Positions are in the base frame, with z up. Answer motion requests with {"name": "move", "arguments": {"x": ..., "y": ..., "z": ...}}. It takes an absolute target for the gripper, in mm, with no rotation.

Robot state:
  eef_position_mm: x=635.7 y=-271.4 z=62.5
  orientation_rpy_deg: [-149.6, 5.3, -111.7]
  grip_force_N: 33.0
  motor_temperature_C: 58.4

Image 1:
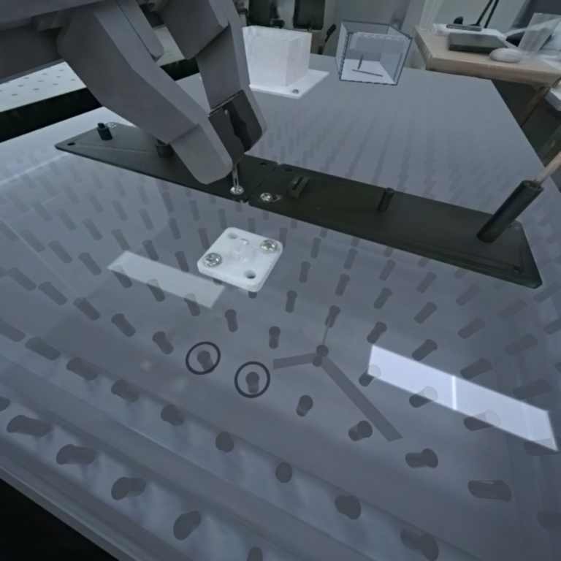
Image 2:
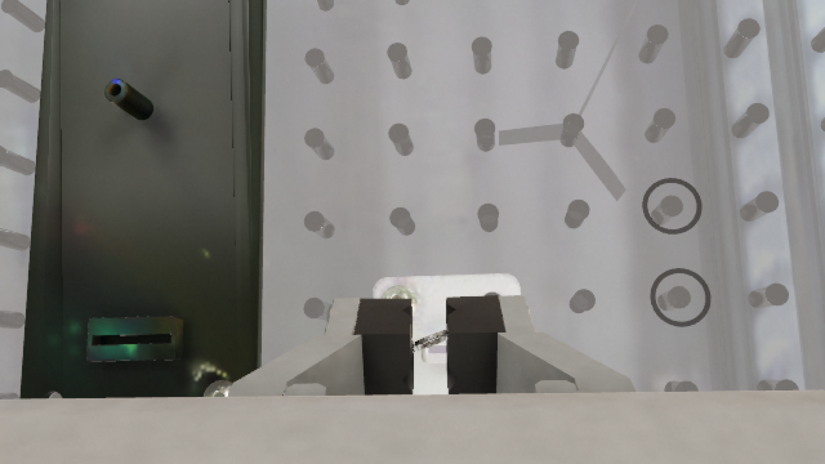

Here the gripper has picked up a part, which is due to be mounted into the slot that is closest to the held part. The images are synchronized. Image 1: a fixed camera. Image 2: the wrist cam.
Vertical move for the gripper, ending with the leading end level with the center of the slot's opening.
{"name": "move", "arguments": {"x": 635.7, "y": -271.4, "z": 27.7}}

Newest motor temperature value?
58.4 C
